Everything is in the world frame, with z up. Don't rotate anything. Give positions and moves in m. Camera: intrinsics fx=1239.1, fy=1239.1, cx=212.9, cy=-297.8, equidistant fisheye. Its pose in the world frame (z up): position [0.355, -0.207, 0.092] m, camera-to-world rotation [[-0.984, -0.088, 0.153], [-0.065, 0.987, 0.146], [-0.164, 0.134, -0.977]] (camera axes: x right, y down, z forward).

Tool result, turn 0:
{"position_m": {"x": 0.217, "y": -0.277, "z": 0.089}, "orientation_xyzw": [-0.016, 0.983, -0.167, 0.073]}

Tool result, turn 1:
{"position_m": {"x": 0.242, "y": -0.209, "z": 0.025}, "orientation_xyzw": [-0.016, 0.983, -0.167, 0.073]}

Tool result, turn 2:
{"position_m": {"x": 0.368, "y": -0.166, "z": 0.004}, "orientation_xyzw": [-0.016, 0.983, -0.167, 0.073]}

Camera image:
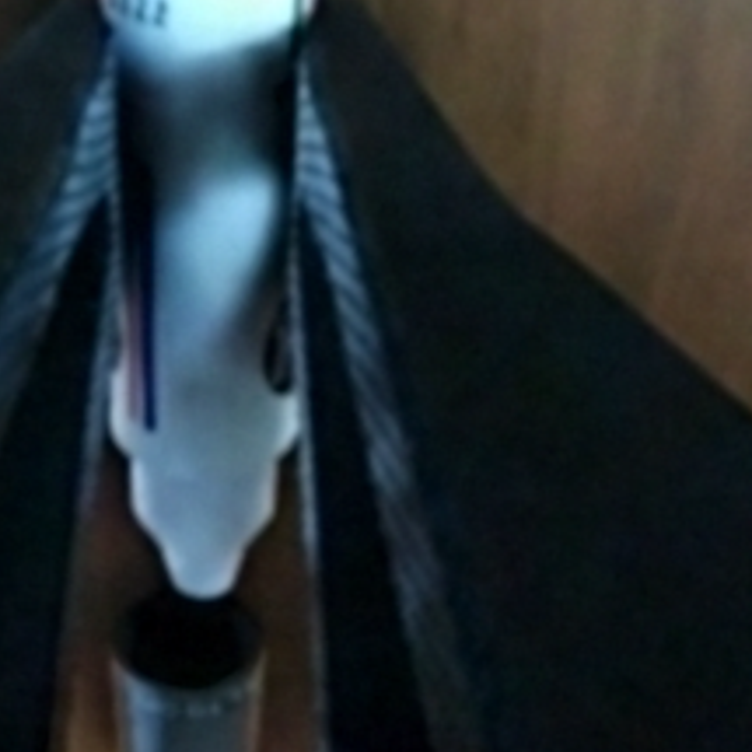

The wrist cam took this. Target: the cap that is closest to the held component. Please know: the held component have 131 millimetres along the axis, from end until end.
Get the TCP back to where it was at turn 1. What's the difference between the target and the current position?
{"x": -0.126, "y": -0.043, "z": 0.021}

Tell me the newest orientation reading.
[-0.016, 0.983, -0.167, 0.073]
